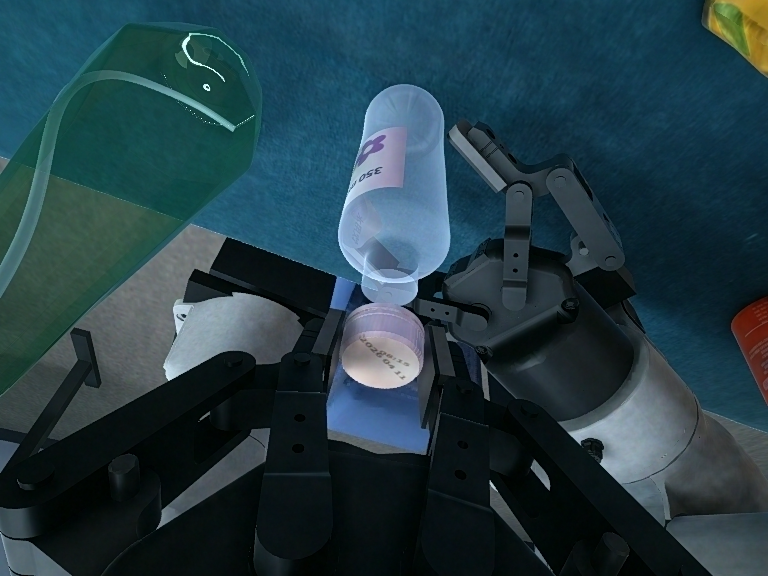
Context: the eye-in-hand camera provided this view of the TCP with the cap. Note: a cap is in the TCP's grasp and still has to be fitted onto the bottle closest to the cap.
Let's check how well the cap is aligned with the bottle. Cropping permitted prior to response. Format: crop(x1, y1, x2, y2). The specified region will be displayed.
crop(310, 240, 470, 400)
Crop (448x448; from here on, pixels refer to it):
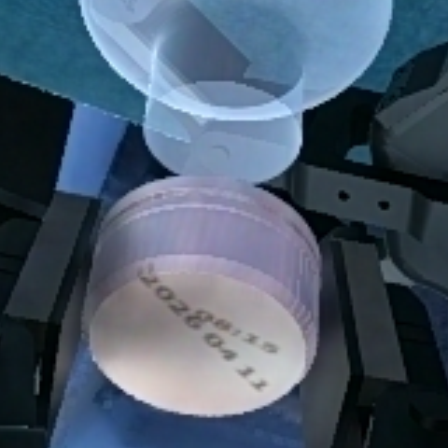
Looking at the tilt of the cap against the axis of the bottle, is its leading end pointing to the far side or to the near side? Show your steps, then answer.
If it were straight, the cap would be seen about 55° from end-on
It's seen about 46° from end-on
Its tail end leans 55 - 46 = 9° to the near side, so its leading end points to the far side
So: Far side
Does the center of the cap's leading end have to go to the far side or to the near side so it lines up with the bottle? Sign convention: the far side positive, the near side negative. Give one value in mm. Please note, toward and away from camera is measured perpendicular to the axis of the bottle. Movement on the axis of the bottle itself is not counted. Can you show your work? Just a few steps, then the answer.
Leading end at (207,258), bottle at (222,136)
Gap along the axis ≈ 22.5 mm
Pushed straight on, it lands at (220,143)
Its miss has a component of 7.0 px to the far side
Scale that way ≈ 4.15 px/mm
Offset = 7.0 / 4.15 = 1.7 mm
So: -1.7
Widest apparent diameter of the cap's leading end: 225 px
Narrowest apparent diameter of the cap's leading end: 157 px
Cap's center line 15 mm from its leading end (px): (196,337)
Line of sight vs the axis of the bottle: 49°
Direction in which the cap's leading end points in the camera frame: [0.10, -0.63, 0.77]
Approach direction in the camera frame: [0.09, -0.74, 0.66]
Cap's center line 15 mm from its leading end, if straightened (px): (197,348)
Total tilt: 9°
